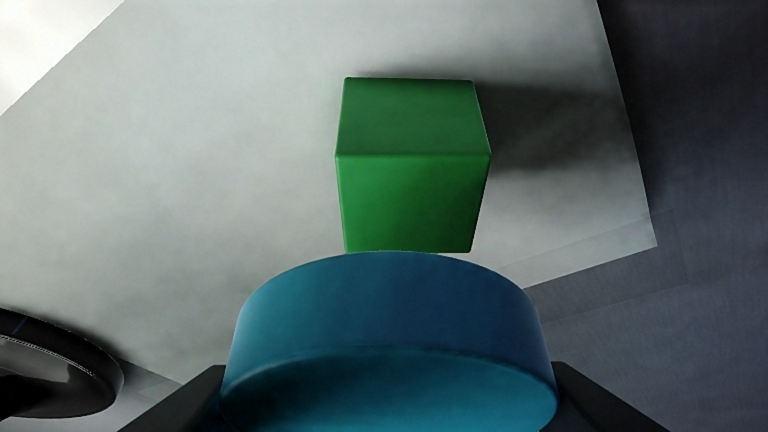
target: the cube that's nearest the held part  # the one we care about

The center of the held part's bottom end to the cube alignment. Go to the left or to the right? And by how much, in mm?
4.7 mm right
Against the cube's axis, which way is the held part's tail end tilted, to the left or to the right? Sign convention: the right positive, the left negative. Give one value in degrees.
0
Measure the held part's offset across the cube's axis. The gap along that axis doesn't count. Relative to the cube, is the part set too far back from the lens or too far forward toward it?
Too far back from the lens, 11.2 mm.
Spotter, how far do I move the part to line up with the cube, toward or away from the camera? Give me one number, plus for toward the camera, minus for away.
+11.2 mm
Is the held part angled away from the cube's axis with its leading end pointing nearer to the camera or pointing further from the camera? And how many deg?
1 degree nearer
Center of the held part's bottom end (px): [388, 336]
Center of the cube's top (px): [410, 211]
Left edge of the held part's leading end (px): [244, 339]
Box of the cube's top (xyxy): [332, 154, 495, 255]
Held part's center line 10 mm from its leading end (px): [388, 393]
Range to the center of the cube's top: 8.4 cm
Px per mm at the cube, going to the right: 5.3
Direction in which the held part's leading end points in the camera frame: [0.00, -0.75, 0.67]
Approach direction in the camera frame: [0.00, -0.73, 0.68]
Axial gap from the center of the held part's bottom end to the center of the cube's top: 19.9 mm
